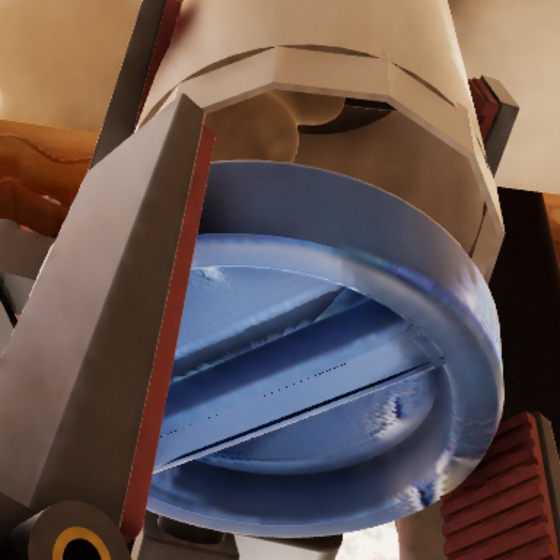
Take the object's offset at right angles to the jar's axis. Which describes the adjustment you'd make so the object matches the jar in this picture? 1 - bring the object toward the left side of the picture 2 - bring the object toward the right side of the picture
2
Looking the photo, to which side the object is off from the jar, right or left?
Left
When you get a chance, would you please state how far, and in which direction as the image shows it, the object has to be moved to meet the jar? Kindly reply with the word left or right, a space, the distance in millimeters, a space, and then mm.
right 6.3 mm
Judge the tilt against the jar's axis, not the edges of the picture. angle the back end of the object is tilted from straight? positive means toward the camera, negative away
-2°
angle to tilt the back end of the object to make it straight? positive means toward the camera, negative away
+2°
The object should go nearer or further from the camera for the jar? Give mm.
Nearer, 7.2 mm.
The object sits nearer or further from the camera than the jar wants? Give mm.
Further, 7.2 mm.
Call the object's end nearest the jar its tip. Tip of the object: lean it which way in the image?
Left
